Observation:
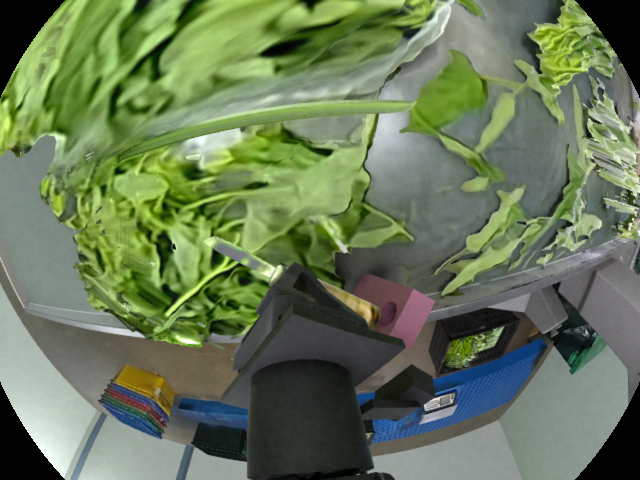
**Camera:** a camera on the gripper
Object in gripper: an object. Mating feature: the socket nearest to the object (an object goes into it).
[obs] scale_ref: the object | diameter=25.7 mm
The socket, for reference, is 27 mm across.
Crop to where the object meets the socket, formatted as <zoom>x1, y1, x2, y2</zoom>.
<zoom>270, 260, 400, 390</zoom>
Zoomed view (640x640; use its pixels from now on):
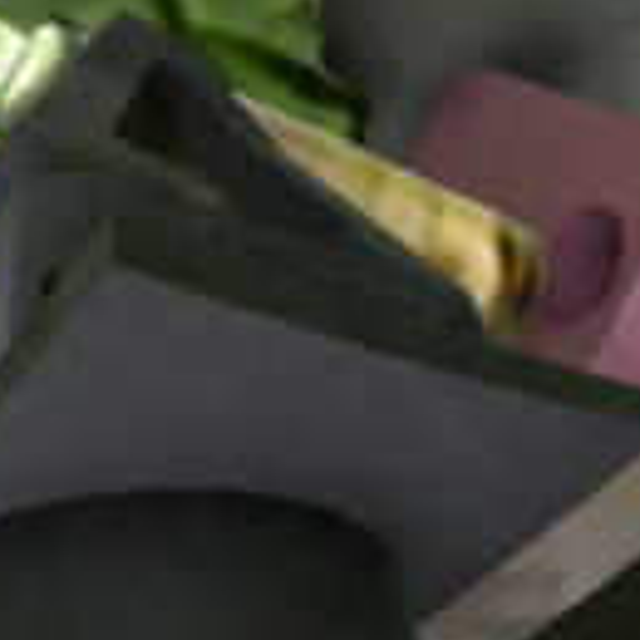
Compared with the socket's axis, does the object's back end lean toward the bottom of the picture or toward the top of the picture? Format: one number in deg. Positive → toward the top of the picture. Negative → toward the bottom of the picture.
-1
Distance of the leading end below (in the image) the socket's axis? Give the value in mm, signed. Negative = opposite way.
10.4
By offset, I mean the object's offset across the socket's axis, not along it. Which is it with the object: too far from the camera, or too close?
Too close to the camera, 5.2 mm.
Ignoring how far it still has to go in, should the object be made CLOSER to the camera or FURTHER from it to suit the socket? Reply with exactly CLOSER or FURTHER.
FURTHER
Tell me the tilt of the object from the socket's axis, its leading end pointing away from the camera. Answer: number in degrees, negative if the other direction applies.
-1
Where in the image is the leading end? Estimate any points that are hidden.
(511, 293)
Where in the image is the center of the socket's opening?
(578, 266)
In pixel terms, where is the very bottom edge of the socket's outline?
(548, 327)
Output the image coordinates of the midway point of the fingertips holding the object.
(118, 86)
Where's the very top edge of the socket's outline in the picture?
(606, 204)
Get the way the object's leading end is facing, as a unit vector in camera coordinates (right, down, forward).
[0.87, 0.46, 0.19]
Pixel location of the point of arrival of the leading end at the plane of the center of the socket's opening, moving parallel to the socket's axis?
(569, 318)
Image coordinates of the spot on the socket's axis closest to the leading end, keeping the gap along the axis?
(521, 239)
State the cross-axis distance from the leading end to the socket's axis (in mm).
11.6 mm
